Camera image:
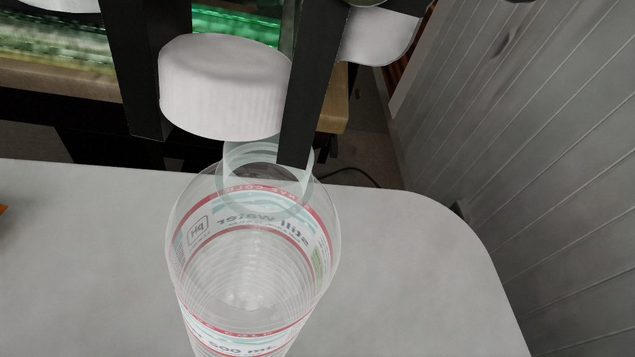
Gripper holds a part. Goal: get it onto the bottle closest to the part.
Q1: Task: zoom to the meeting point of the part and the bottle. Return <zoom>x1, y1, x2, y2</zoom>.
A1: <zoom>40, 0, 370, 330</zoom>
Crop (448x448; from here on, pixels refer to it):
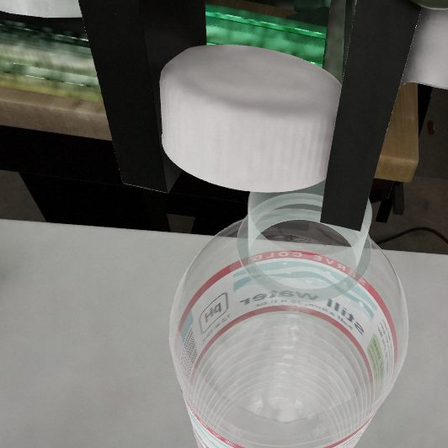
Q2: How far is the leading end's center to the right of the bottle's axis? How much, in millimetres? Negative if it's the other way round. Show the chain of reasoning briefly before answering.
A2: Leading end at (255, 143), bottle at (306, 240)
Gap along the axis ≈ 25.7 mm
Pushed straight on, it lands at (254, 240)
Its miss has a component of 52.5 px to the left
Scale that way ≈ 4.9 px/mm
Offset = 52.5 / 4.9 = 10.7 mm
=> -10.7
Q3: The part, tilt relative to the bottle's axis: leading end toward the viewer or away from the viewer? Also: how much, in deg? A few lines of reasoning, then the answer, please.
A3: If it were straight, the part would be seen about 49° from end-on
It's seen about 61° from end-on
Its back end leans 61 - 49 = 12° away from the viewer, so its leading end points toward the viewer
=> toward, 12°
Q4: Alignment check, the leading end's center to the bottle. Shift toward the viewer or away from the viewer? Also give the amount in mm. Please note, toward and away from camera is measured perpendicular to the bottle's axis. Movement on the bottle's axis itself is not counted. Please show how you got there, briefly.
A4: Leading end at (255, 143), bottle at (306, 240)
Gap along the axis ≈ 25.7 mm
Pushed straight on, it lands at (254, 240)
Its miss has a component of 4.2 px toward the viewer
Scale that way ≈ 3.79 px/mm
Offset = 4.2 / 3.79 = 1.1 mm
=> away, 1.1 mm
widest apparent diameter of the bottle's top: 135 px
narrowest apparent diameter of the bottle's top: 104 px
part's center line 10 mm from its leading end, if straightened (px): (255, 90)
